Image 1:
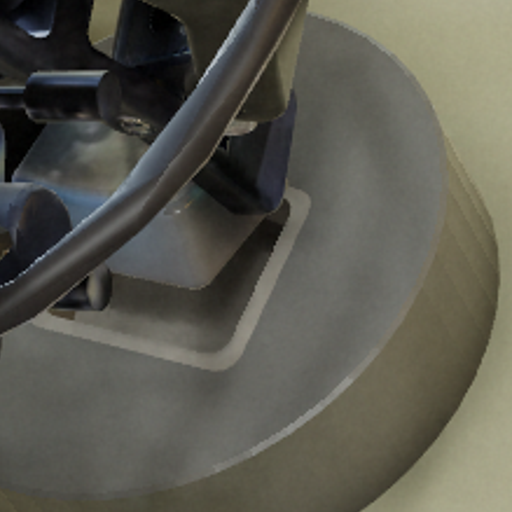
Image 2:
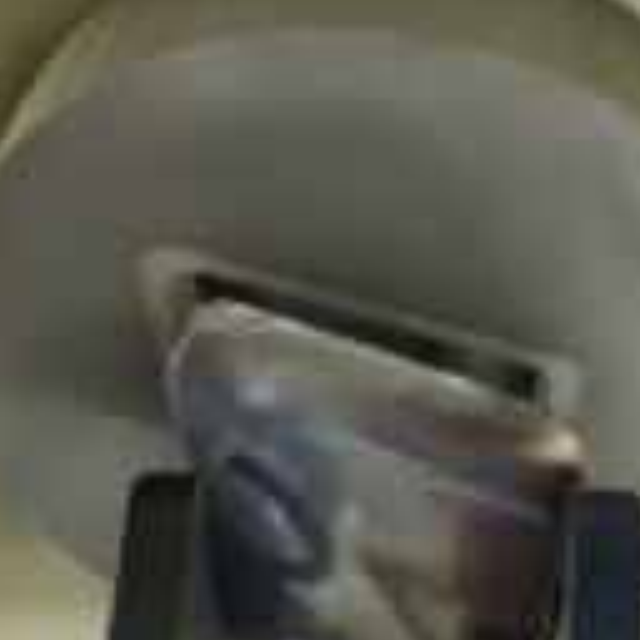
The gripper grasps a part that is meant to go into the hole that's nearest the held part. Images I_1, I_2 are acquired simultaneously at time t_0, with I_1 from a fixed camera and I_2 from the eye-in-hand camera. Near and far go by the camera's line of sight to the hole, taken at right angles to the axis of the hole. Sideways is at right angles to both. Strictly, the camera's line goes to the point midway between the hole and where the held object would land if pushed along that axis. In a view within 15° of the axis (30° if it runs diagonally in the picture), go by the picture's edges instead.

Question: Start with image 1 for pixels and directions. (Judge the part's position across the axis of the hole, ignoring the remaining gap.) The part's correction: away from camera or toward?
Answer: Away from the camera.

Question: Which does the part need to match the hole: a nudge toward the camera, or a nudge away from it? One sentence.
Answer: It needs a nudge away from the camera.

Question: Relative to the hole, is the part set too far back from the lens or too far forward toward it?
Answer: Too far forward toward the lens, 2 mm.

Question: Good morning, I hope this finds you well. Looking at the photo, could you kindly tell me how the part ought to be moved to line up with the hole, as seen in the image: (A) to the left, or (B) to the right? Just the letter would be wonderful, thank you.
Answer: A

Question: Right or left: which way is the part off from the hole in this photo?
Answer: It's off to the right.

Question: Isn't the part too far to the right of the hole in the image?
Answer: Yes

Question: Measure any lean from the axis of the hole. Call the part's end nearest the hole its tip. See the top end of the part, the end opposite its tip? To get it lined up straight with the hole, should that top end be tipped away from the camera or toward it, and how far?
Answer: Toward the camera, 12 degrees.

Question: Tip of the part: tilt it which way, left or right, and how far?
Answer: 13° to the right
